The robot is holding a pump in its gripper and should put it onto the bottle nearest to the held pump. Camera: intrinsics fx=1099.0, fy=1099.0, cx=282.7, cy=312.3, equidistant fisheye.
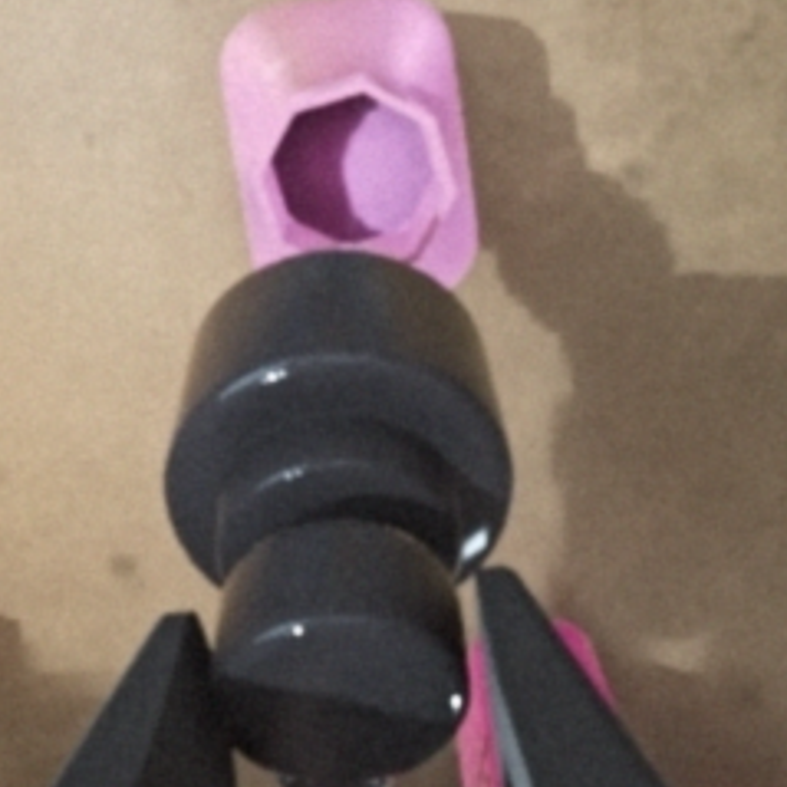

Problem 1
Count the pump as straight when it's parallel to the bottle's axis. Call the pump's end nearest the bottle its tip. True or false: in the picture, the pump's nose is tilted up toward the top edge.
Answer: True

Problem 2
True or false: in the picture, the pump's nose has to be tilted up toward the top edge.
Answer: False

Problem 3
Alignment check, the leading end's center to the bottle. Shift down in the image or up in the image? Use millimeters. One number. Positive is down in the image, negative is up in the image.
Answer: -18

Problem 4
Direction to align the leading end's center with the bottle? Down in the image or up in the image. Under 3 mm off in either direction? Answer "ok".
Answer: up

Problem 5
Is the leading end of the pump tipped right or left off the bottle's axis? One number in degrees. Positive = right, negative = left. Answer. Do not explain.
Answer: 0

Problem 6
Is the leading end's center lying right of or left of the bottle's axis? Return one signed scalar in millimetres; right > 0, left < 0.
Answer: -2
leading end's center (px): (337, 388)
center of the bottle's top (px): (354, 183)
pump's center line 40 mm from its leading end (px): (339, 634)

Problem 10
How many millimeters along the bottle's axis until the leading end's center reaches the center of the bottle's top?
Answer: Can't tell exactly from nearly end-on: probably 24 to 41 mm. A look from the side would settle it.
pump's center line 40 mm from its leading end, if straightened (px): (338, 550)
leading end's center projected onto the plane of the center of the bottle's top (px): (337, 304)
